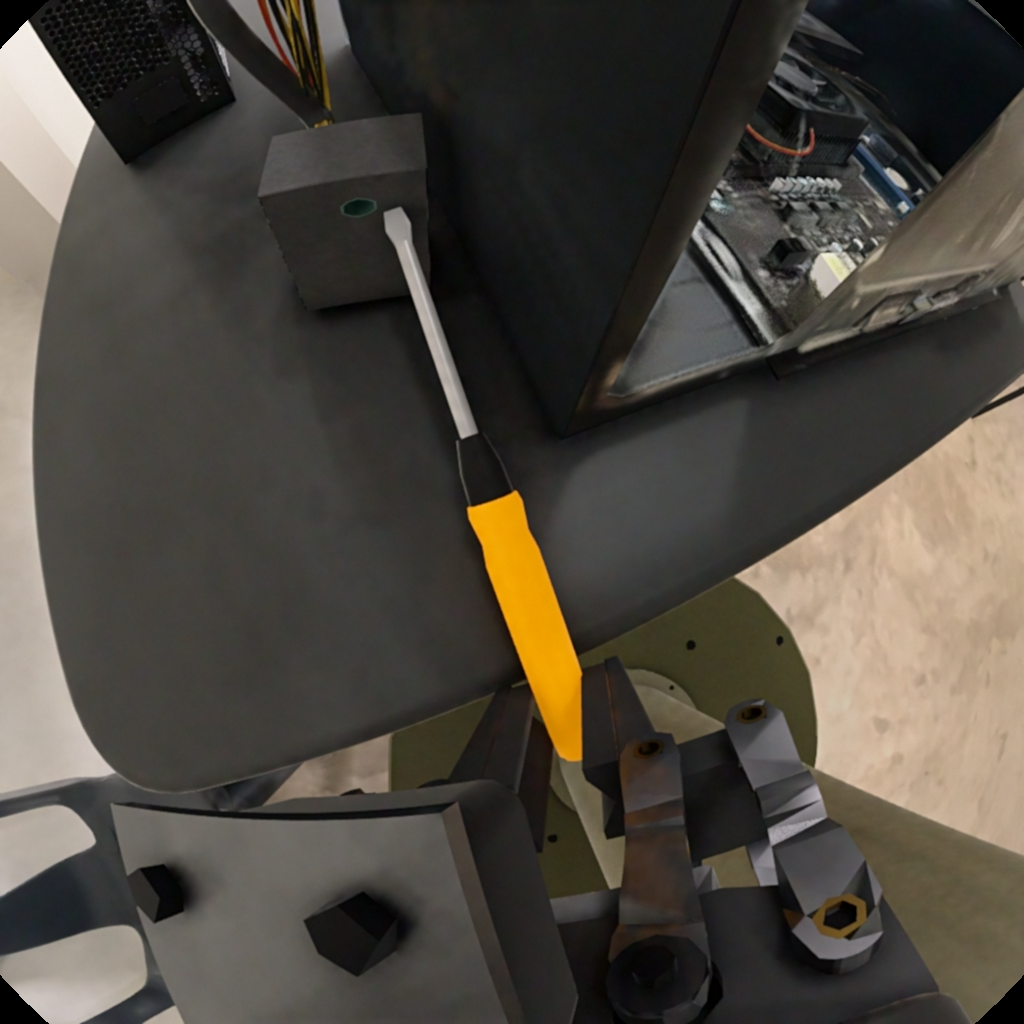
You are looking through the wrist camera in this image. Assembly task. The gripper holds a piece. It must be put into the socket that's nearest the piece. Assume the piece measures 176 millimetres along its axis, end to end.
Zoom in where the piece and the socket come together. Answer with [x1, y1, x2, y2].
[290, 150, 470, 330]
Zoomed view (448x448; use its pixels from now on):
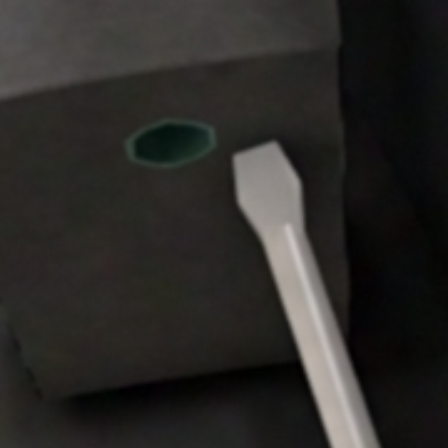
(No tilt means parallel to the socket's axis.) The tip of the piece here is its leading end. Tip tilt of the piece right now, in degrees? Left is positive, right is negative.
+13°
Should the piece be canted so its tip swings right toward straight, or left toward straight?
Right
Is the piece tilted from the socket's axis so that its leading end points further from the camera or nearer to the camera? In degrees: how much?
14° nearer
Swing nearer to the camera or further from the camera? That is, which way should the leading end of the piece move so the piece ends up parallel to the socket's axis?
Further
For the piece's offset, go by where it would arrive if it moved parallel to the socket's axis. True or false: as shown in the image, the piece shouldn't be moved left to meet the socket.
False
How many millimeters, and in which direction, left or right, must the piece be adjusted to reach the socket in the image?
10.1 mm, left
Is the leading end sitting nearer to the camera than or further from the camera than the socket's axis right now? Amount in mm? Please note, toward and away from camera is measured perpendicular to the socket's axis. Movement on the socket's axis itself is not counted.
0.0 mm
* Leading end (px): (255, 150)
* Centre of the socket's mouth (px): (170, 143)
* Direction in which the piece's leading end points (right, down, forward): [-0.33, -0.94, -0.12]
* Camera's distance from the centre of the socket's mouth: 15.3 cm
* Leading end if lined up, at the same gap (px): (170, 155)
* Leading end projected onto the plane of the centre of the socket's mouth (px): (254, 138)
